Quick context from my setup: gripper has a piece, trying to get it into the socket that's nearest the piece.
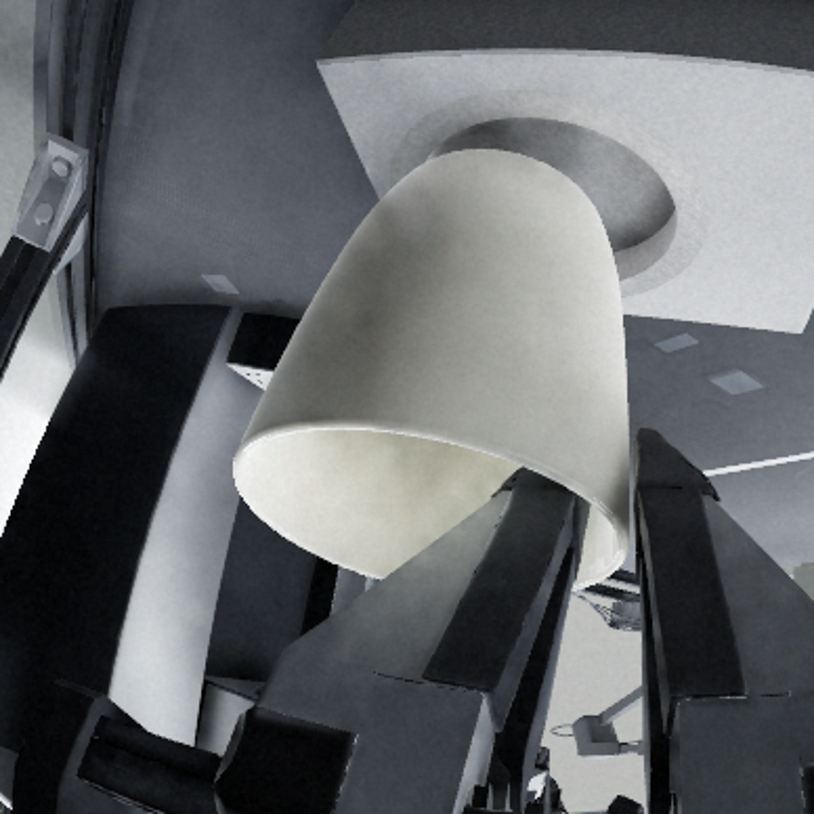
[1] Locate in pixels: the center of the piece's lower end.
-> (495, 236)
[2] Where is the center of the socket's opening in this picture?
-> (545, 214)
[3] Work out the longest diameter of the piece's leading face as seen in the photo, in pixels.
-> 216 px
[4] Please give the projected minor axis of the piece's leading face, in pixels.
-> 160 px
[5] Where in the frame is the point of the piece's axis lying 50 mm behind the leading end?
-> (458, 383)
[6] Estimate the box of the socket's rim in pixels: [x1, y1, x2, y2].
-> [418, 117, 677, 286]
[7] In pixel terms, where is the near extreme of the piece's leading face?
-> (514, 149)
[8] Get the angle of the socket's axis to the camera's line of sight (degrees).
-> 52°
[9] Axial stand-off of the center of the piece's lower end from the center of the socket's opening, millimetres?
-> 6.7 mm
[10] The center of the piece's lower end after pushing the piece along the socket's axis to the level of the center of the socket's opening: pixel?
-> (500, 218)
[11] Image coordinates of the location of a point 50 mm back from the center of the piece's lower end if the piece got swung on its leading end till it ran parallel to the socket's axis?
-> (452, 403)
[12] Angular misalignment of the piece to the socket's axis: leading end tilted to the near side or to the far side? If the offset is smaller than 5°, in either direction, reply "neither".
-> far side
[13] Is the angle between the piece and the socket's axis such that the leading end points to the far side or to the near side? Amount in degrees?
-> far side, 12°
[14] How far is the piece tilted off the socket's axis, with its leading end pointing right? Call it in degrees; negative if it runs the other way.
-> -1
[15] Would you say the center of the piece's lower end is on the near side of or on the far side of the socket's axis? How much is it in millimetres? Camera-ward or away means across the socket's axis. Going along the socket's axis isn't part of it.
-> far side, 6.4 mm
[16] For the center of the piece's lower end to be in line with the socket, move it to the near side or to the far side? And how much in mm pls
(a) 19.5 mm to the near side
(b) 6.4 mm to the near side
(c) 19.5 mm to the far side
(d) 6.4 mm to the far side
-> b
